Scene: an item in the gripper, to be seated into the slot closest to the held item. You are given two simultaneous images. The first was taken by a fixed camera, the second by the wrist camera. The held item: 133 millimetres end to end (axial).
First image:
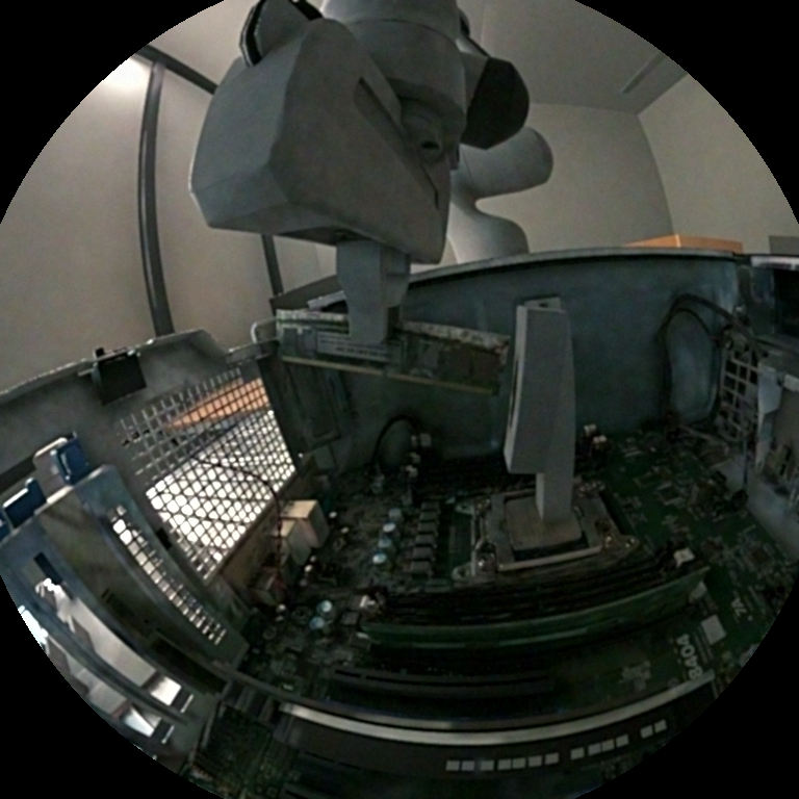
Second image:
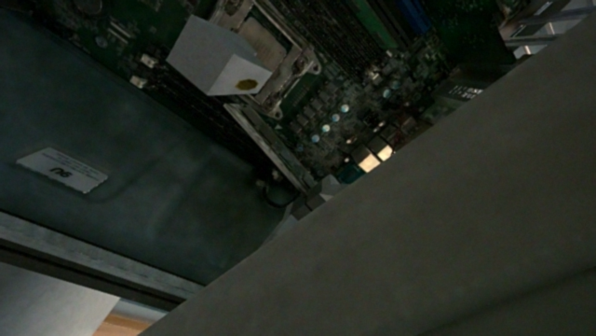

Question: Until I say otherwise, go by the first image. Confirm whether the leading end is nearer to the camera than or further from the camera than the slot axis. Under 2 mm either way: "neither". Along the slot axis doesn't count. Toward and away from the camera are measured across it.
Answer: Further
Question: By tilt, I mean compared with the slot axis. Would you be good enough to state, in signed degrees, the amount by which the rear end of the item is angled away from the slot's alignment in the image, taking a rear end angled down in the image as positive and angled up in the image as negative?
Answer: -8°
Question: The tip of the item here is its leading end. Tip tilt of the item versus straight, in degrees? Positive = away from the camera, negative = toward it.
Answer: -4°
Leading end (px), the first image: (504, 367)
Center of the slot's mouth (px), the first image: (514, 395)
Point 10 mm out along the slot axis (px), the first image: (493, 394)
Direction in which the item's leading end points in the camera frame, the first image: [0.95, 0.18, -0.24]
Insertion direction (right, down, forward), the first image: [0.98, 0.03, -0.17]
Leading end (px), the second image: (238, 105)
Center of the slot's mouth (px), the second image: (248, 84)
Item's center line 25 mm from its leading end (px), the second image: (269, 140)
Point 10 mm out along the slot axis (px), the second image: (262, 97)
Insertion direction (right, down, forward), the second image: [-0.75, -0.64, -0.19]
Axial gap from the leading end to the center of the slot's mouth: 4 mm
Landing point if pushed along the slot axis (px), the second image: (231, 99)
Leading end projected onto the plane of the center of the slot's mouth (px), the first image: (512, 367)
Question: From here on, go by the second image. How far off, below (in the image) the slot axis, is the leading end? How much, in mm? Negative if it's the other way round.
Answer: 12
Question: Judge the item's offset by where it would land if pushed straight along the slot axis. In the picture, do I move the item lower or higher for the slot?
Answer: Move it higher in the picture.
